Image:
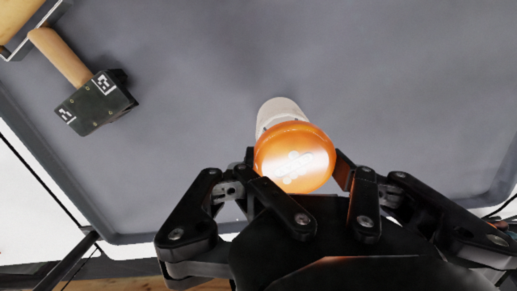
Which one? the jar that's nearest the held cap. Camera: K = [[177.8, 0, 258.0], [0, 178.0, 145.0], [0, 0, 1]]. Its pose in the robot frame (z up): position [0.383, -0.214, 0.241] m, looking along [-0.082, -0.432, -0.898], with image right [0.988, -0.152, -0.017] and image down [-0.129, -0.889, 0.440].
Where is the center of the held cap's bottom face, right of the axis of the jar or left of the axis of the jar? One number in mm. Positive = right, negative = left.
1.6
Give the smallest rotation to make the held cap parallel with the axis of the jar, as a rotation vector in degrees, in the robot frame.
[-1, -1, 0]
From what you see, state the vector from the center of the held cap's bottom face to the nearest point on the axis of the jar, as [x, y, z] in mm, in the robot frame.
[-0.8, -5.0, 0.0]
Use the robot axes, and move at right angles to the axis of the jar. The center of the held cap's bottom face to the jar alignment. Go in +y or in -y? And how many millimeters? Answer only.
-y, 5.0 mm
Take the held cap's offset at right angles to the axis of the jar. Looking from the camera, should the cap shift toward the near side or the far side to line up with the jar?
Far side
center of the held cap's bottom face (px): (291, 157)
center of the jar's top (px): (285, 141)
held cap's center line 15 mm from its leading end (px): (294, 166)
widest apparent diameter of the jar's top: 56 px
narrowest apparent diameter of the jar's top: 50 px
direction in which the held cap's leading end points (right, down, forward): [0.00, -0.45, 0.89]
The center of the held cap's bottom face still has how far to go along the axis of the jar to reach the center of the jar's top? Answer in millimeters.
Can't tell exactly at this size: probably 32 to 54 mm. A closer look would settle it.
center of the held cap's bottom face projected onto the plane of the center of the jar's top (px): (285, 137)
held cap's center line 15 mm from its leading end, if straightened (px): (294, 166)
